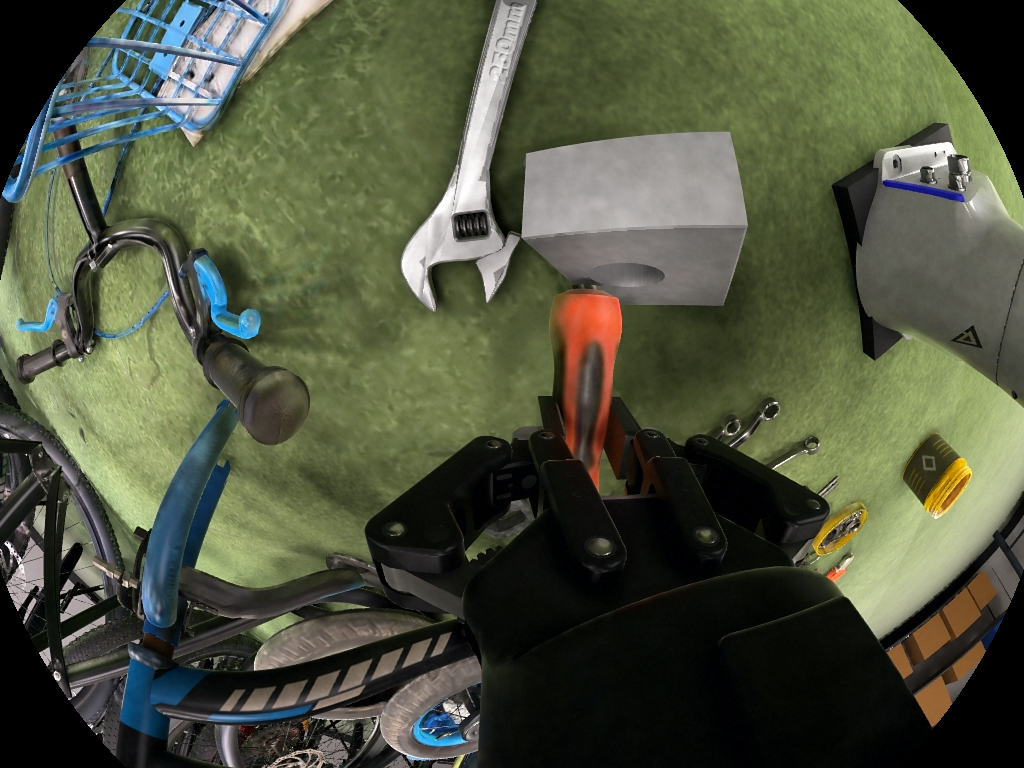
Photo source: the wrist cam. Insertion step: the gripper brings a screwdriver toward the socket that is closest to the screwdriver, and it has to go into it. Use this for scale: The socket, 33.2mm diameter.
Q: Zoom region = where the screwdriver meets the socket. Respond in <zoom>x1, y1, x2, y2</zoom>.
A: <zoom>420, 230, 760, 570</zoom>
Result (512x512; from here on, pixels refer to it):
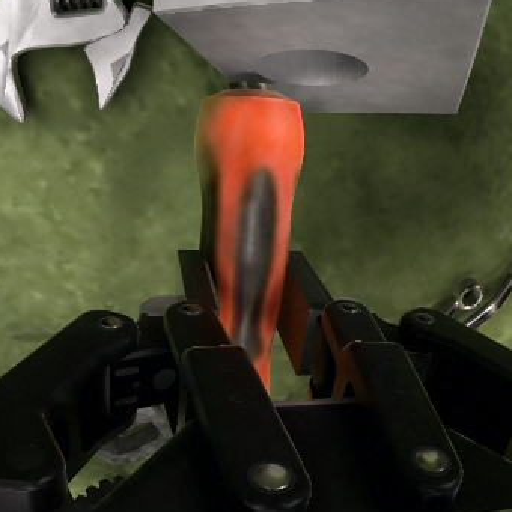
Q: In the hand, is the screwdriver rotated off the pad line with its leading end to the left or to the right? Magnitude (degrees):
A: 0°
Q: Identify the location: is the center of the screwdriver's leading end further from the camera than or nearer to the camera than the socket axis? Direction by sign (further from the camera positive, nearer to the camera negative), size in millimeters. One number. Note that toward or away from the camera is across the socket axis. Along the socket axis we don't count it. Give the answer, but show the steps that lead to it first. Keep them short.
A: Leading end at x=250, y=85, socket at x=311, y=69
Gap along the axis ≈ 4.4 mm
Pushed straight in, it lands at x=251, y=71
Its miss has a component of 3.8 px further from the camera
Scale that way ≈ 1.06 px/mm
Offset = 3.8 / 1.06 = 3.6 mm
=> 3.6
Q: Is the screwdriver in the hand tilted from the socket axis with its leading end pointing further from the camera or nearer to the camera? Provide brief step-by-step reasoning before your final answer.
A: If it were straight, the screwdriver would be seen about 74° from end-on
It's seen about 82° from end-on
Its rear end leans 82 - 74 = 8° further from the camera, so its leading end points nearer to the camera
=> nearer
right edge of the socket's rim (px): x=368, y=72
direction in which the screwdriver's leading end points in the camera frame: [0.03, -0.99, -0.13]
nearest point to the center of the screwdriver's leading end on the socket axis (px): x=311, y=84
